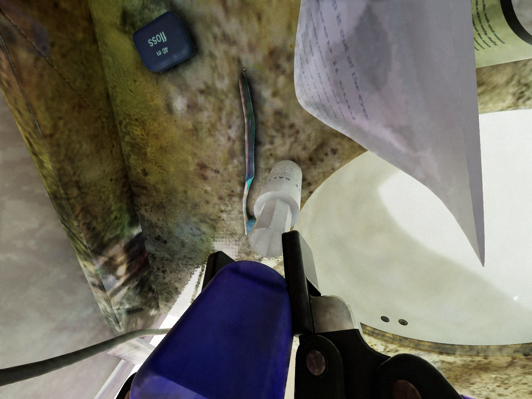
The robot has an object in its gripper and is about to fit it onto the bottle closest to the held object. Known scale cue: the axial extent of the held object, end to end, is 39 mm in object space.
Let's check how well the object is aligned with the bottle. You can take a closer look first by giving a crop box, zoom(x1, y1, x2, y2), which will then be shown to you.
zoom(90, 139, 350, 399)
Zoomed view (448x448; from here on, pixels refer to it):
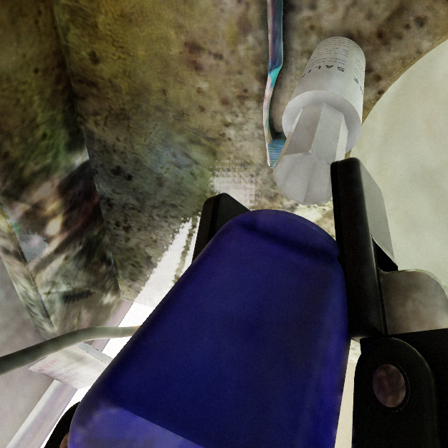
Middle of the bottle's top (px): (305, 180)
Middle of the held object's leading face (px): (278, 279)
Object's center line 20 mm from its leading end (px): (241, 362)
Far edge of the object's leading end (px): (260, 337)
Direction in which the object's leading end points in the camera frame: [0.24, -0.21, 0.95]
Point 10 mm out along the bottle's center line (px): (300, 200)
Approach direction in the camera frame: [0.18, -0.45, 0.87]
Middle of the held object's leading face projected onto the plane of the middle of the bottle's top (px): (310, 165)

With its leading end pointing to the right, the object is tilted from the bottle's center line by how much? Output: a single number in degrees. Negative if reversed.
6.7

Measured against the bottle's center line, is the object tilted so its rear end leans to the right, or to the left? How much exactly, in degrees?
6.7° left

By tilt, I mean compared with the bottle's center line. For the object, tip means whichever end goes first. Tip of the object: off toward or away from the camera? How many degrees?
Away, 13.4°

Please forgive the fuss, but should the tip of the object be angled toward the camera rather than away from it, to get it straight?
Yes

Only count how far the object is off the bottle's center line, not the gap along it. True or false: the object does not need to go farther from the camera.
False
